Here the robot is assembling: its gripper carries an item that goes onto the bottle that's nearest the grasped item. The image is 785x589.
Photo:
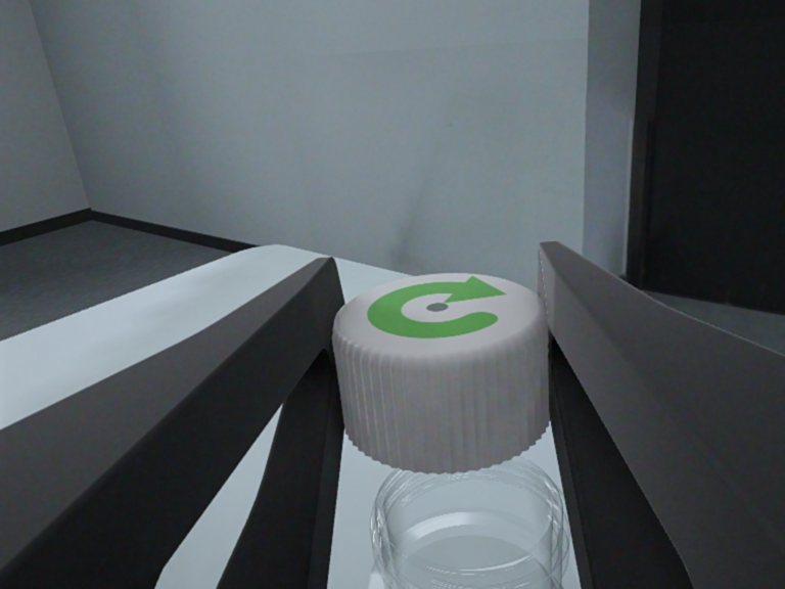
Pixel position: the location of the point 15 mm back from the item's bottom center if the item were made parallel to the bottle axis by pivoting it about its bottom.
(439, 321)
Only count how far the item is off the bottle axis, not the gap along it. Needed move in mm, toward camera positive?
8.7 mm
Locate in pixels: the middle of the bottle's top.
(466, 500)
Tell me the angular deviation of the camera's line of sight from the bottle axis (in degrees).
48.2°
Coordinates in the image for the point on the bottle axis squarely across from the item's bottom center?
(462, 443)
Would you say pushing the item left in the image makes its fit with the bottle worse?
Yes
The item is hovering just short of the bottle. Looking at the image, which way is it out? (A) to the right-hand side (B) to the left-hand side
B
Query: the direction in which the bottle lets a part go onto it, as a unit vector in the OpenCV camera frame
[0.09, 0.91, 0.40]
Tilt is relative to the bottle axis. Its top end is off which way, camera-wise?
Away from the camera.
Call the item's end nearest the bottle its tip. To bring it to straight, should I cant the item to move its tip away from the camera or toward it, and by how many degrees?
Tip away from the camera, 2.0°
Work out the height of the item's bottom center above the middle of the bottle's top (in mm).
10.2 mm
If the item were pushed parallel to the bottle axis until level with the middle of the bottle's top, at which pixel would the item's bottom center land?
(449, 462)
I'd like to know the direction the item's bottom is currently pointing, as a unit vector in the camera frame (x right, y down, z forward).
[0.10, 0.93, 0.36]
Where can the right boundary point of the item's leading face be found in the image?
(550, 403)
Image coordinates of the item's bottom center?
(445, 408)
